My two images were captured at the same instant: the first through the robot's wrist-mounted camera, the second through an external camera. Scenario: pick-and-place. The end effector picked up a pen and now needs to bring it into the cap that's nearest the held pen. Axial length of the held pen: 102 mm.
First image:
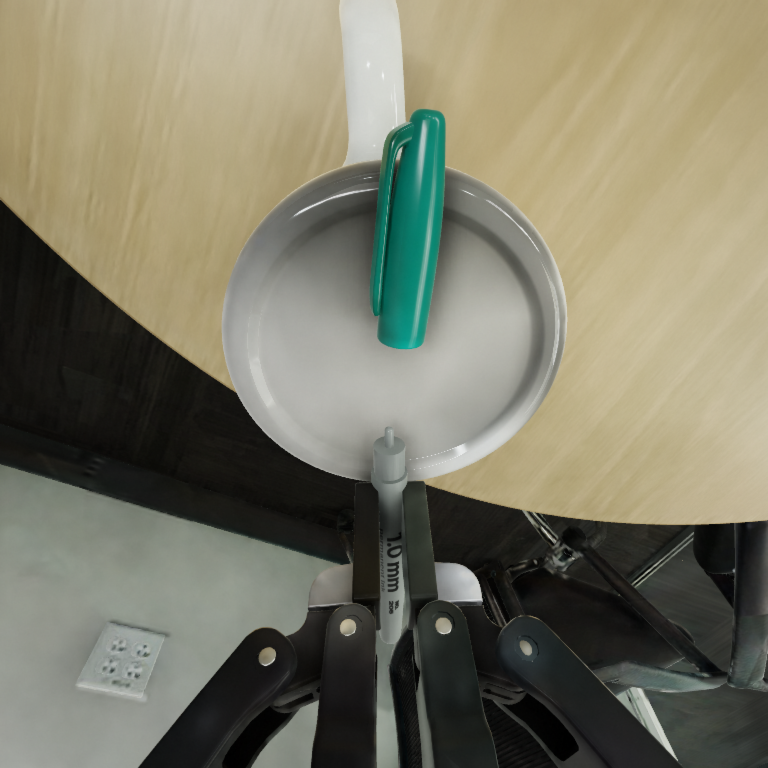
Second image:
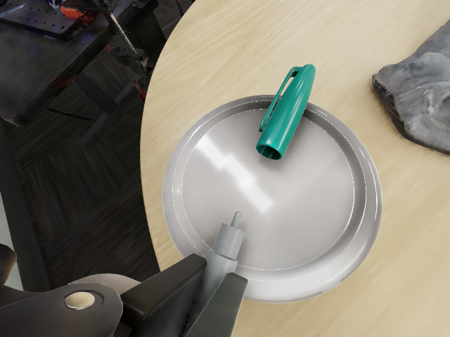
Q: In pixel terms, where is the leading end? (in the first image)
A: (389,427)
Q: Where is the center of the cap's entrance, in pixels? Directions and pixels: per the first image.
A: (400,339)
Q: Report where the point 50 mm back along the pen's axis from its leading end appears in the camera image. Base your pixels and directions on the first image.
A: (390,546)
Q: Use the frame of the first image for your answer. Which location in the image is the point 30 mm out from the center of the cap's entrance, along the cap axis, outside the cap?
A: (389,432)
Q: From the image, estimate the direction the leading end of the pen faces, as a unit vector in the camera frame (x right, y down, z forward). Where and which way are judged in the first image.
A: [-0.01, -0.87, -0.50]
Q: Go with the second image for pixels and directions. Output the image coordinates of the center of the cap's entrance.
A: (268,152)
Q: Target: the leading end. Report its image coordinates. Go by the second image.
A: (239,211)
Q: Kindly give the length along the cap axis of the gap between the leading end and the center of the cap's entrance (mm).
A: 28.2 mm
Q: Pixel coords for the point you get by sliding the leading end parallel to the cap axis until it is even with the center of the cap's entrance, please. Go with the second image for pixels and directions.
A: (268,152)
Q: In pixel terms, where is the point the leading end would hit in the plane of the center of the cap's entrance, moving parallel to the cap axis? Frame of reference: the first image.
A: (399,339)
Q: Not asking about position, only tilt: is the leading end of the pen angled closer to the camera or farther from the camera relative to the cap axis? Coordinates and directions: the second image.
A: farther
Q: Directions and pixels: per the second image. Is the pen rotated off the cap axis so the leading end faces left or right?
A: left
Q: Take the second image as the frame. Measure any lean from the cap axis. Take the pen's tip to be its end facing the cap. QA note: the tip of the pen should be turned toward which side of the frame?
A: Right
